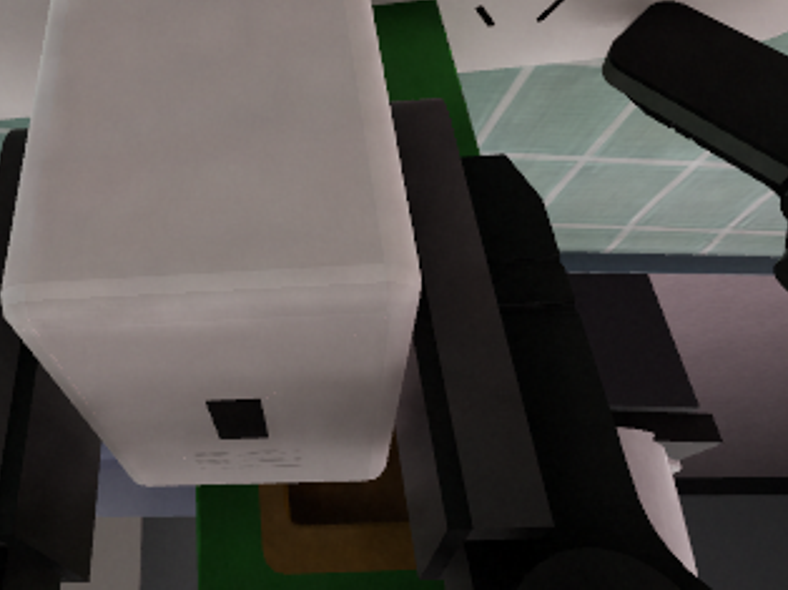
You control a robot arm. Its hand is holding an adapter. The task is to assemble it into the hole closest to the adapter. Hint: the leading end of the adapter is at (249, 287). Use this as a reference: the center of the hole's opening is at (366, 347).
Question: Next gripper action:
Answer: Shift the adapter 16 mm to the right and 2 mm further from the camera. Then guide it straight in.
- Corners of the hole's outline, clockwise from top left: (261, 218), (431, 202), (503, 516), (286, 527)
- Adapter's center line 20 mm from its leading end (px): (234, 206)
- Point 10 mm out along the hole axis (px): (368, 323)
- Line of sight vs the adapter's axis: 25.6°
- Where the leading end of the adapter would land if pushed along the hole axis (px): (266, 362)
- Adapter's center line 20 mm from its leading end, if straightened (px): (232, 210)
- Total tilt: 1.5°
